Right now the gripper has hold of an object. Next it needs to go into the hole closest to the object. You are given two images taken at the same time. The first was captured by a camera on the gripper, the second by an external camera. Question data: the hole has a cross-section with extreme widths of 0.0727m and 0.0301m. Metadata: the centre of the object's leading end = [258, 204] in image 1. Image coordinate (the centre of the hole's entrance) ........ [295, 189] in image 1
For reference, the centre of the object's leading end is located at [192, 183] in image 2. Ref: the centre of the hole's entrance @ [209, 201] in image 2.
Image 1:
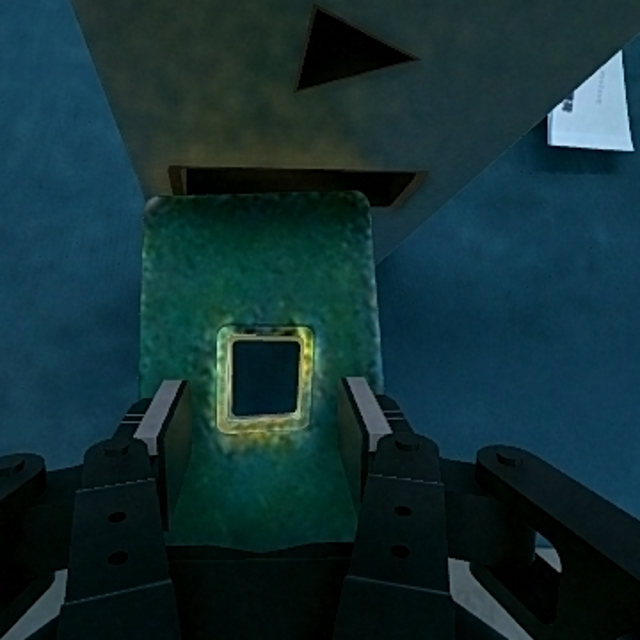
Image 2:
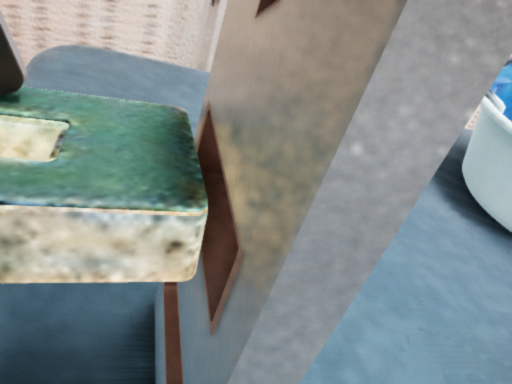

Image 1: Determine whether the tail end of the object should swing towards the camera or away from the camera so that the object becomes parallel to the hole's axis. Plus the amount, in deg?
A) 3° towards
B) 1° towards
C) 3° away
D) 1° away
A

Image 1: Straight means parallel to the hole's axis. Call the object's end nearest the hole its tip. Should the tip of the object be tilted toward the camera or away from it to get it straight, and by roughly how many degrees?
Away from the camera, 3°

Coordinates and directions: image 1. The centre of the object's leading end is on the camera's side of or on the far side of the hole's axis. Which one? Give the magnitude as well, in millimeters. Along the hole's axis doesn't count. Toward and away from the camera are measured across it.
Far side, 1.4 mm

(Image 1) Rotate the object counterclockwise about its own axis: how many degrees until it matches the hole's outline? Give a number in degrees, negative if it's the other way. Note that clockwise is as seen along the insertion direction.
-5

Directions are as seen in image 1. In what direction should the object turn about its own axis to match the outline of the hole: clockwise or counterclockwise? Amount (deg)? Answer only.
Clockwise, 5°

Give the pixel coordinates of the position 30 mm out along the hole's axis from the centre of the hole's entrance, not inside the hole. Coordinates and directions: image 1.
[298, 278]

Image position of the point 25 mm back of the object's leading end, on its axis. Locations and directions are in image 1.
[260, 279]

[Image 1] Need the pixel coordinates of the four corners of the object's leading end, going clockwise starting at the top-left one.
[148, 193], [365, 188], [352, 213], [165, 218]

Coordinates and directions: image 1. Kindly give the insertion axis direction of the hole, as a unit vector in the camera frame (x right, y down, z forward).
[-0.03, -0.98, 0.21]

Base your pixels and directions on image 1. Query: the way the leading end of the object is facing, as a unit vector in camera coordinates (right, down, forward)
[-0.03, -0.99, 0.16]

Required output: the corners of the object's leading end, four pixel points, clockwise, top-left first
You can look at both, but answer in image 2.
[189, 108], [211, 207], [196, 280], [180, 168]

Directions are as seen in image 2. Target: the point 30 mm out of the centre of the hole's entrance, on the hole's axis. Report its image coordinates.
[113, 191]

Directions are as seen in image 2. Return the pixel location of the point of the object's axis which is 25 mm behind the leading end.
[117, 178]

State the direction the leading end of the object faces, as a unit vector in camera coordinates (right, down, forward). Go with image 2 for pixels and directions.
[0.95, 0.07, 0.30]

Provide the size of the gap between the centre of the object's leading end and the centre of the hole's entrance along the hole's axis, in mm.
4.2 mm

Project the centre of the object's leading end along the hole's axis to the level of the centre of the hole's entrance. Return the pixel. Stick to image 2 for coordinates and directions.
[204, 185]

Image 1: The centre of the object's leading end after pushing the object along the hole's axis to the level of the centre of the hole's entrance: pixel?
[258, 192]

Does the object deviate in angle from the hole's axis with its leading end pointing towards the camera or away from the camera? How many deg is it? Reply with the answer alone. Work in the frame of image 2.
Towards, 1°

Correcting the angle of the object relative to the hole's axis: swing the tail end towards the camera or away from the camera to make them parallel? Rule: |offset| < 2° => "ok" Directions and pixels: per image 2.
ok
